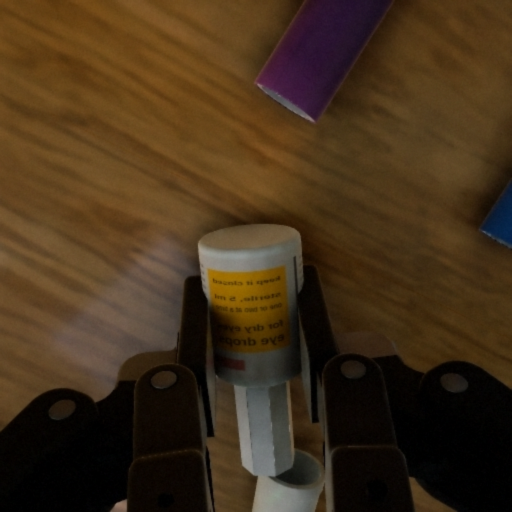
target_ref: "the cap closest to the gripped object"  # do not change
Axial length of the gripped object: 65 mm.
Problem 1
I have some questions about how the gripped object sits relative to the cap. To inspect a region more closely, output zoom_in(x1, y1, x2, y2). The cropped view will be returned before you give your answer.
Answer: zoom_in(100, 252, 360, 512)
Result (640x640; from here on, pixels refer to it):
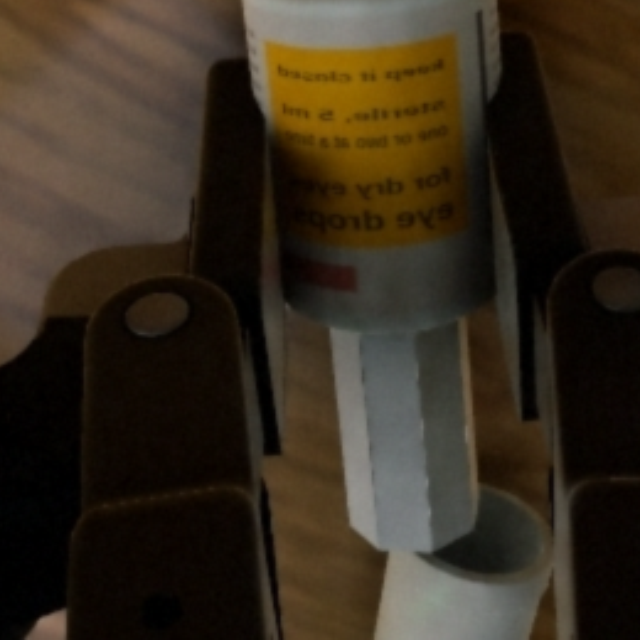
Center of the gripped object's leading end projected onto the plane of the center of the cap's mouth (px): (407, 544)
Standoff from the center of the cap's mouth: 4.5 mm
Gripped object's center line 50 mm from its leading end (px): (378, 97)
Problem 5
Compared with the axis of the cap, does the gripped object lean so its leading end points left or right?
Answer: Right
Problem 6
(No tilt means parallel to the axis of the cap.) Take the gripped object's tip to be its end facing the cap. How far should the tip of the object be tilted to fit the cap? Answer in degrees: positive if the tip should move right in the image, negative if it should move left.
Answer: -14.7°
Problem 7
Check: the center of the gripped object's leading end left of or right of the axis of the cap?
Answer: Left
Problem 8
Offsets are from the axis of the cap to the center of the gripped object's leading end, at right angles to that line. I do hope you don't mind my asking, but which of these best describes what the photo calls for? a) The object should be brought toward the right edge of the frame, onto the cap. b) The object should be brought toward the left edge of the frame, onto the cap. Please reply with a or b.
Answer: a
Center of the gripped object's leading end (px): (415, 511)
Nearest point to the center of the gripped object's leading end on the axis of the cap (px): (482, 495)
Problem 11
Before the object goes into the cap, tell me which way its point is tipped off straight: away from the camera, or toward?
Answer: Away
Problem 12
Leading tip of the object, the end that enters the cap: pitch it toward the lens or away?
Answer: Toward the lens
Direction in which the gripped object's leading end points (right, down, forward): [0.08, 0.95, 0.29]
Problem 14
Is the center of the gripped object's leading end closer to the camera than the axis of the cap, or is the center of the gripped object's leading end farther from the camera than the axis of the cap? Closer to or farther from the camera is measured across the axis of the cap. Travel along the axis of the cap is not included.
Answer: Closer
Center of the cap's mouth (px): (475, 528)
